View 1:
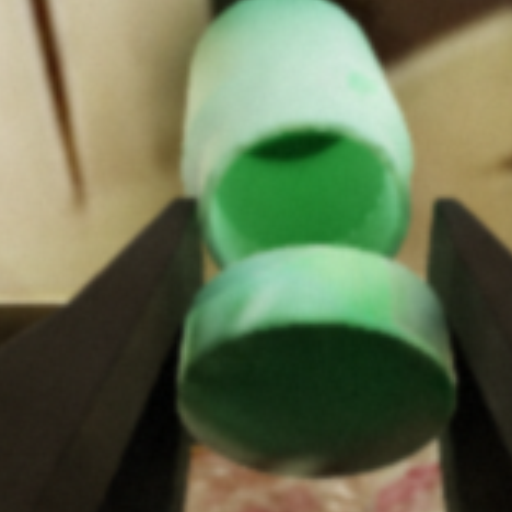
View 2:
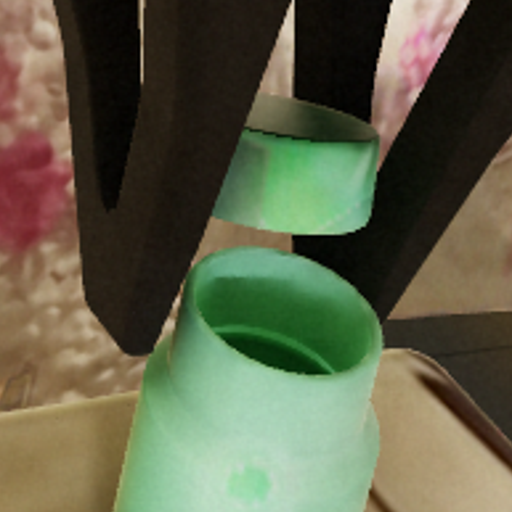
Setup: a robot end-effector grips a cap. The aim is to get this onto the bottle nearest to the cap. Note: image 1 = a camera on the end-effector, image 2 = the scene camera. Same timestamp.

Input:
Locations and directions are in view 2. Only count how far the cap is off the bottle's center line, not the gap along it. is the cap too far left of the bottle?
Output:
yes

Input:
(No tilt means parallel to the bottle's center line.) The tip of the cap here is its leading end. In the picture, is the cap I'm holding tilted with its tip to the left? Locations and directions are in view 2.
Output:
No

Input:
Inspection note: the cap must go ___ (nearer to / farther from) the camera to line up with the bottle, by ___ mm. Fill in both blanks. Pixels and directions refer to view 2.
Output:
Nearer to, 8 mm

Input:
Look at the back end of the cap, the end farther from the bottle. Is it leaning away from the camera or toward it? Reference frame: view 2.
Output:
Away
